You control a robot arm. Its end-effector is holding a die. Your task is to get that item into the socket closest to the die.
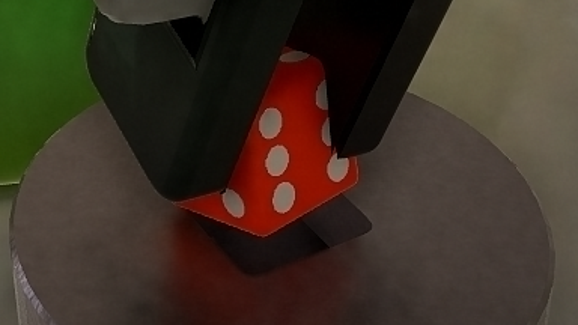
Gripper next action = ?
Tilt the die's tail end 10° right and 13° towards the camera, pivoting on its bottom. Turn it 14° clockwise, as seen from its tail end. Move the die 1 mm right and 1 mm away from the camera. Then slide it straight in.
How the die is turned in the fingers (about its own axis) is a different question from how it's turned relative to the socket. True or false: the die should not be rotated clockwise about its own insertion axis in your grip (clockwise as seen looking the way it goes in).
False
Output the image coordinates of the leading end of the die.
(263, 196)
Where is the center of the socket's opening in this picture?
(270, 208)
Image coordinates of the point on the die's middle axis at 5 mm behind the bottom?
(256, 154)
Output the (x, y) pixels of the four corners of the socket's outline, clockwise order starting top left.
(168, 189), (291, 145), (379, 228), (247, 280)
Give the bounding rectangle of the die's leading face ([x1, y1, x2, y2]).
[165, 154, 365, 244]
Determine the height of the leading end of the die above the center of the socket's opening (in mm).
2
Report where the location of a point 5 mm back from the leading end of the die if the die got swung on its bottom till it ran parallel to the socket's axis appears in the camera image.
(263, 159)
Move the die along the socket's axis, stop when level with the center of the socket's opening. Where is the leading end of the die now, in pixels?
(263, 212)
